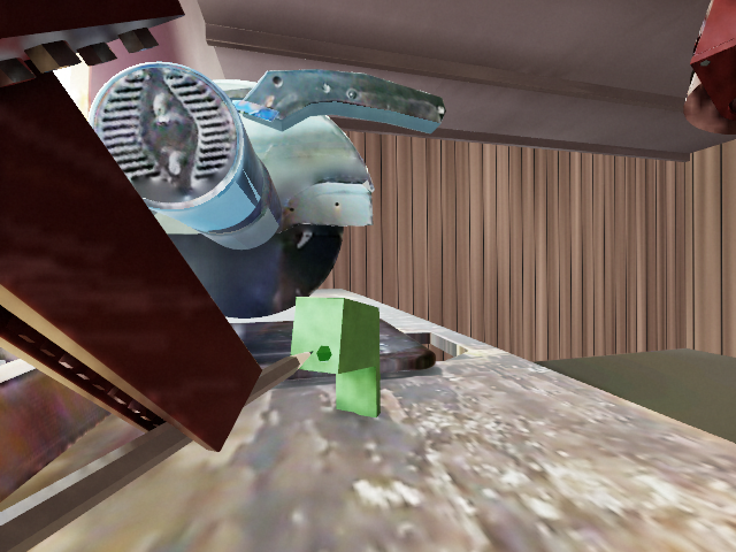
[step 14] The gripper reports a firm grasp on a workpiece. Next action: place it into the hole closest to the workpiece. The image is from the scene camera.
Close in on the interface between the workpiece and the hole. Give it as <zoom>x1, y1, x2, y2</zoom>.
<zoom>250, 280, 370, 400</zoom>
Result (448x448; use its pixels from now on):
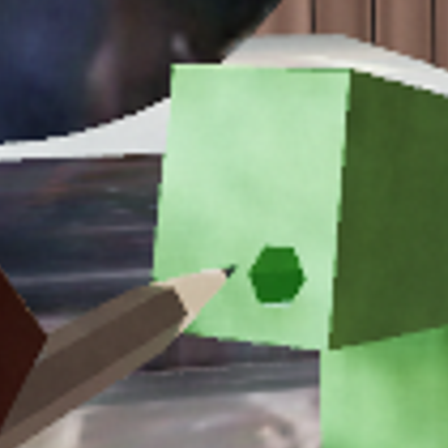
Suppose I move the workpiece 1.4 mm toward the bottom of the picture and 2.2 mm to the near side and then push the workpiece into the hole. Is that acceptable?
No. Tilt the workpiece's tail end 15 degrees toward the top of the picture, pivoting on its leading end. Then make that move, and guide it straight in.
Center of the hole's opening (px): (276, 276)
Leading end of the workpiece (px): (234, 267)
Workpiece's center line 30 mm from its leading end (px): (82, 358)
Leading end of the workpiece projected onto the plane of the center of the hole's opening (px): (260, 265)
